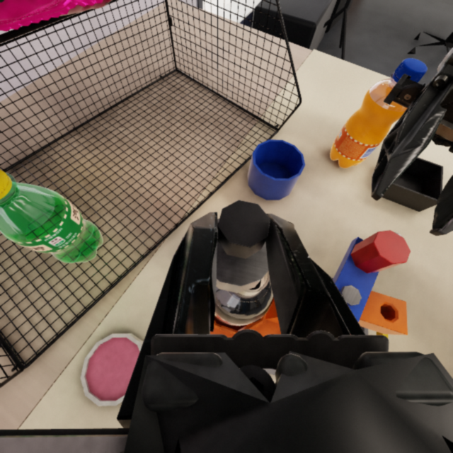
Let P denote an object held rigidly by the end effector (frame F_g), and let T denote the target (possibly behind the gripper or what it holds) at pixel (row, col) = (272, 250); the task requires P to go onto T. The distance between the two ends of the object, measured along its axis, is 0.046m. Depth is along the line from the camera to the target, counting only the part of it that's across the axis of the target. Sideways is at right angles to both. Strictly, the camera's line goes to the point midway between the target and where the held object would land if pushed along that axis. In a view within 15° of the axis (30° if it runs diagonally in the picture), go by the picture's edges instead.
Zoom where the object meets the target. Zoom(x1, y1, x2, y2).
zoom(180, 170, 320, 310)
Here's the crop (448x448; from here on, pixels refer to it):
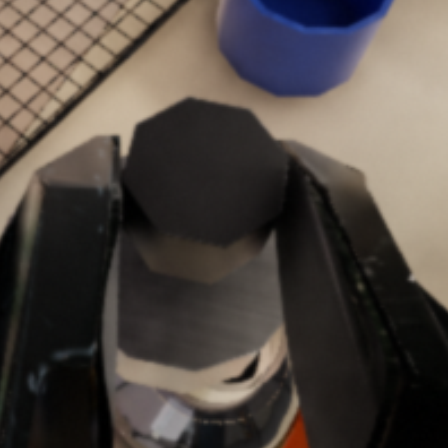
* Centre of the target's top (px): (226, 326)
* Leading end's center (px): (176, 283)
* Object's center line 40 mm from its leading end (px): (201, 188)
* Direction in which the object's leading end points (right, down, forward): [-0.05, 0.44, 0.89]
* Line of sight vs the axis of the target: 15.9 degrees
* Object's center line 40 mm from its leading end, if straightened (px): (202, 196)
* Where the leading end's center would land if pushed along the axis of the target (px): (170, 300)
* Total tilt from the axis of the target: 1.7 degrees
